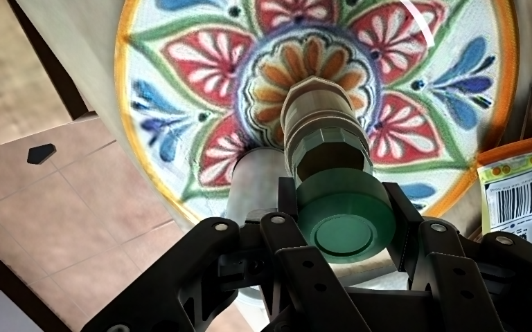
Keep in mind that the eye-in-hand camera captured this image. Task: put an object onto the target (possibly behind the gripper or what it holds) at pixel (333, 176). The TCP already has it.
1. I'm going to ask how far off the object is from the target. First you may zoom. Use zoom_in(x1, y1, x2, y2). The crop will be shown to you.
zoom_in(220, 100, 390, 270)
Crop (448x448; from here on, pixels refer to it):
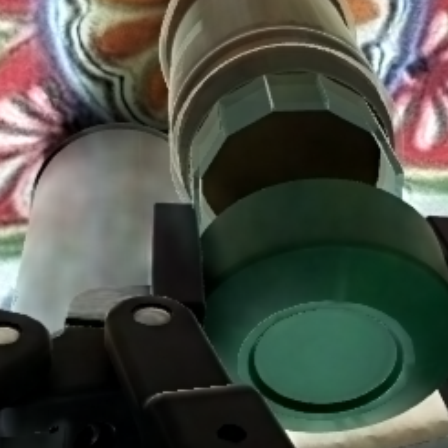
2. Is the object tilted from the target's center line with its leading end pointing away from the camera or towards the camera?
towards
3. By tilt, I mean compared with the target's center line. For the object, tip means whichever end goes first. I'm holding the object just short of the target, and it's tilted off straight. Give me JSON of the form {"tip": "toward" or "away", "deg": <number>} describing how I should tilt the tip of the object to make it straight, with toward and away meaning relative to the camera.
{"tip": "away", "deg": 11}
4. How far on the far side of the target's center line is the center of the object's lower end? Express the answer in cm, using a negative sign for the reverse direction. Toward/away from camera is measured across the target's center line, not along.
1.02
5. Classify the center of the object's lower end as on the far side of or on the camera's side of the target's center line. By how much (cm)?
far side, 1.02 cm
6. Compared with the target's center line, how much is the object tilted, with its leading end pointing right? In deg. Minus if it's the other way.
5
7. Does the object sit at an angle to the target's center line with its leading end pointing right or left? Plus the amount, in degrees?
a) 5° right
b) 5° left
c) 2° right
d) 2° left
a
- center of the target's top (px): (297, 200)
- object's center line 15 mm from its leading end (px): (323, 345)
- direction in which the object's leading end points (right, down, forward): [0.06, -0.61, 0.79]
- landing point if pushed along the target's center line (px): (307, 253)
